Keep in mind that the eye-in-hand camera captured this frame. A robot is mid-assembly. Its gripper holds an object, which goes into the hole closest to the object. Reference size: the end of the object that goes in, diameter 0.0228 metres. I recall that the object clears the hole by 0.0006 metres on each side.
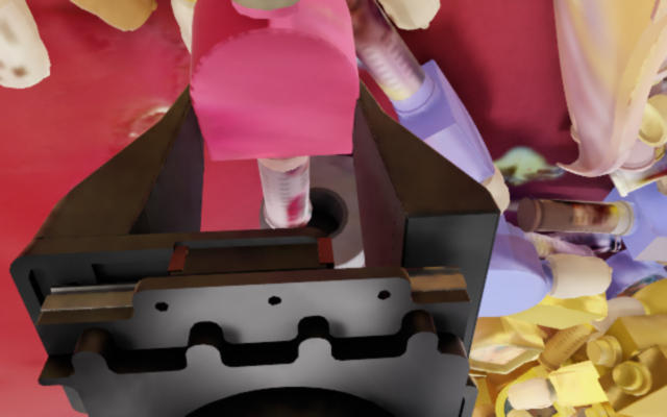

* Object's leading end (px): [288, 211]
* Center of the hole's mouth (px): [318, 213]
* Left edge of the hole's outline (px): [293, 214]
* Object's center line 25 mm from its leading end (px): [285, 187]
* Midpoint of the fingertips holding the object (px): [279, 118]
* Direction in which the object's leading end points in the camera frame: [-0.04, 0.43, 0.90]
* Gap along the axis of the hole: 1.2 mm
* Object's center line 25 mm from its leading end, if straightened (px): [286, 187]
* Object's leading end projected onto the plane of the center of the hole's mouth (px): [288, 212]

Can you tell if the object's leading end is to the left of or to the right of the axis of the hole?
Left

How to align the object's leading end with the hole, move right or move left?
Right

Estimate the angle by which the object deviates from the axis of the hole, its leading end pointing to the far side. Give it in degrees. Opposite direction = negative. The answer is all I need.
0

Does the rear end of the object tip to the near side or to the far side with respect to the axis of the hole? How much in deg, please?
0 degrees

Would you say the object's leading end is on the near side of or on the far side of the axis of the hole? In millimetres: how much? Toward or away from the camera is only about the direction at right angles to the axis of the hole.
0.9 mm to the far side

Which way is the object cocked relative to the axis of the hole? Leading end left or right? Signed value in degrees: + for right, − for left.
0
